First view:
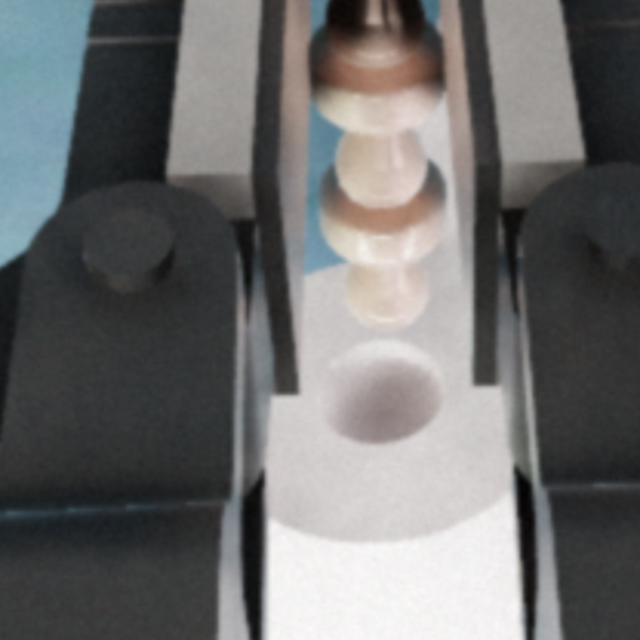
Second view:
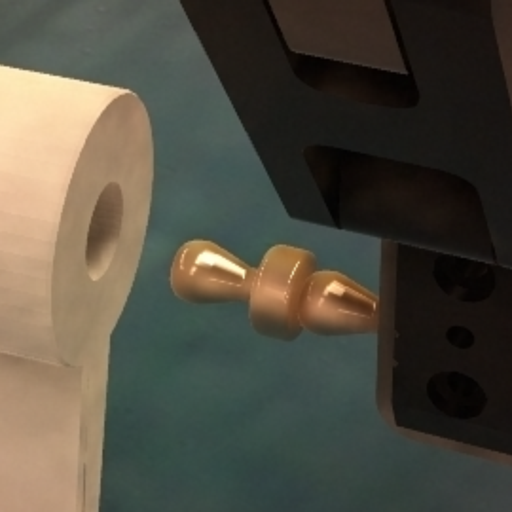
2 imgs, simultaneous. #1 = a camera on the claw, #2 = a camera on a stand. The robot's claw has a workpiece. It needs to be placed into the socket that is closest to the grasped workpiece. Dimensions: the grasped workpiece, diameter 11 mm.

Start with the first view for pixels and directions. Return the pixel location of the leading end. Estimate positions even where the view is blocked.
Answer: (387, 306)

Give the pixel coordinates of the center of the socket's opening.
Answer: (380, 391)

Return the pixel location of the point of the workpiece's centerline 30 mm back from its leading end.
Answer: (376, 65)

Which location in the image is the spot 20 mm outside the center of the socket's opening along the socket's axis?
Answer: (360, 249)

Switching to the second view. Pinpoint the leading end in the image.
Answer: (177, 267)

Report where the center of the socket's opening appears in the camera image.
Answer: (104, 230)

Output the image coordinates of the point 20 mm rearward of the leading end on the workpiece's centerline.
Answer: (336, 306)

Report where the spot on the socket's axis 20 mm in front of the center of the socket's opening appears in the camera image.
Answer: (262, 264)

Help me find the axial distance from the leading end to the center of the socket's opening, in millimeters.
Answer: 10 mm

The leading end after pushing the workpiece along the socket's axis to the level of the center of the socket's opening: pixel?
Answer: (100, 250)

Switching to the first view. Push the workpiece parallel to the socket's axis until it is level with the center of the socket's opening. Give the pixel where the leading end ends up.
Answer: (395, 373)

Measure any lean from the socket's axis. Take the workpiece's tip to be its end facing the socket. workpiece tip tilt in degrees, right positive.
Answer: -3.1

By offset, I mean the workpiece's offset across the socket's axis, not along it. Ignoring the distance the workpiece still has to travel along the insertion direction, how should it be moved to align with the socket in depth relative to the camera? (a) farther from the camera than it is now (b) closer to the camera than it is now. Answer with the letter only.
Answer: b

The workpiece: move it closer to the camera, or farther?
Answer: Closer
